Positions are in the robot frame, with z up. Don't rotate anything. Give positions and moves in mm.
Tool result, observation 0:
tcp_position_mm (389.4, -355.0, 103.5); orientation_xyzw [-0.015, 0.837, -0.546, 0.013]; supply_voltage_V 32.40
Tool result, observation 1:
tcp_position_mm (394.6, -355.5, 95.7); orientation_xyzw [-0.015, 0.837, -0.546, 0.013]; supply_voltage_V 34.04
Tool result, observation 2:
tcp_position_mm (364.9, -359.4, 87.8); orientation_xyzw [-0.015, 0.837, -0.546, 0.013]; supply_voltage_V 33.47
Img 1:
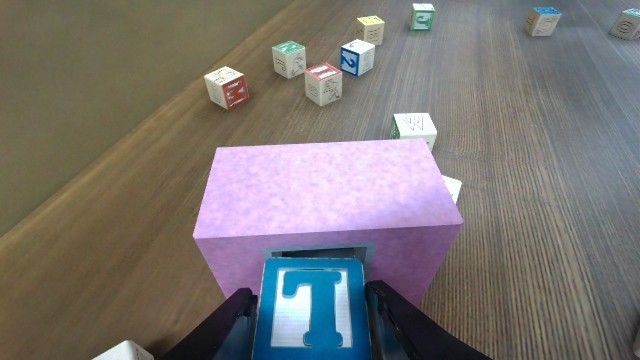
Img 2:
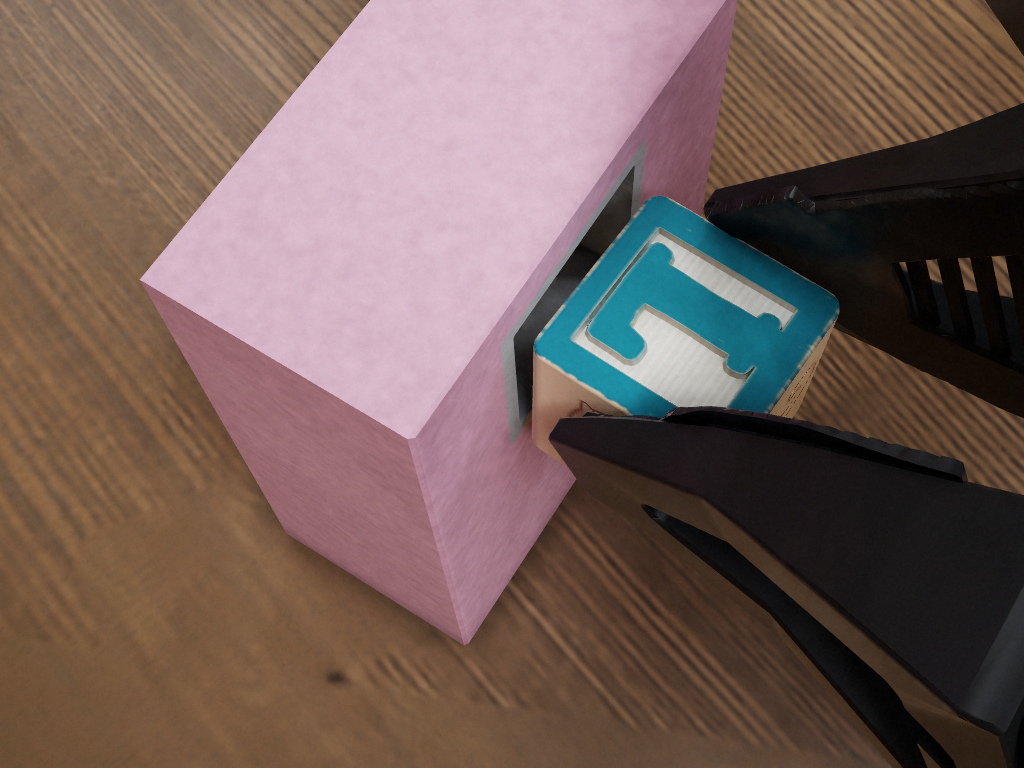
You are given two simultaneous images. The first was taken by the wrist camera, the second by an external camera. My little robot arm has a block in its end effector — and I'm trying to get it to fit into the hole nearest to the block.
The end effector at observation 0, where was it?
(389.4, -355.0, 103.5)
